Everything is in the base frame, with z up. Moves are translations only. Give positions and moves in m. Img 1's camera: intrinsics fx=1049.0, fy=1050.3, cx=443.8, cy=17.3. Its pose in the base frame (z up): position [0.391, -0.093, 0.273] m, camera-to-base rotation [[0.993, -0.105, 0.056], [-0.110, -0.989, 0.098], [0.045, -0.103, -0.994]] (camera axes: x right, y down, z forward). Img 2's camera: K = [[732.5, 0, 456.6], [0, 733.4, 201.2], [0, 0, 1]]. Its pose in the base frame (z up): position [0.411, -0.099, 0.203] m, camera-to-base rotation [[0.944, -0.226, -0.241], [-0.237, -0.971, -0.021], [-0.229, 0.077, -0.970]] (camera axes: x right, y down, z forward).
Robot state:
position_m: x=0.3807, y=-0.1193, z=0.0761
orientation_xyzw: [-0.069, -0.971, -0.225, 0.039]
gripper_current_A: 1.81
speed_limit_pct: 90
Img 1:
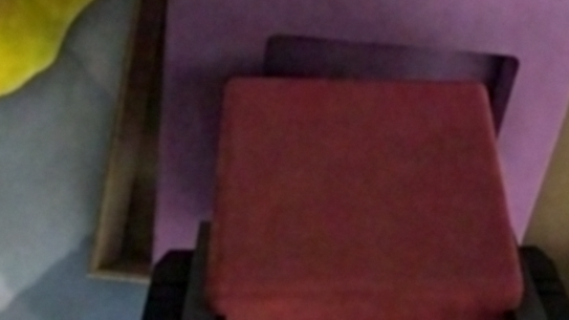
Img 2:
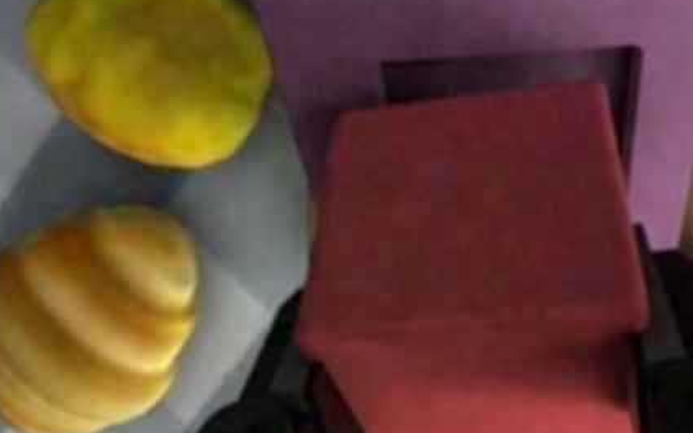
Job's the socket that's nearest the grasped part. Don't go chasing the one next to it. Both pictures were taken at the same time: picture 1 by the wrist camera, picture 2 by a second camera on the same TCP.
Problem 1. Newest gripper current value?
1.81 A
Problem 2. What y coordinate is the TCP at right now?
-0.1193 m
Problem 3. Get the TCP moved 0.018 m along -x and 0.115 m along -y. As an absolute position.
x=0.3627, y=-0.2343, z=0.0761
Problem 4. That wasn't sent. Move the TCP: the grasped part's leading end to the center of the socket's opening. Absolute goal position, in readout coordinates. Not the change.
x=0.3865, y=-0.1149, z=0.0722
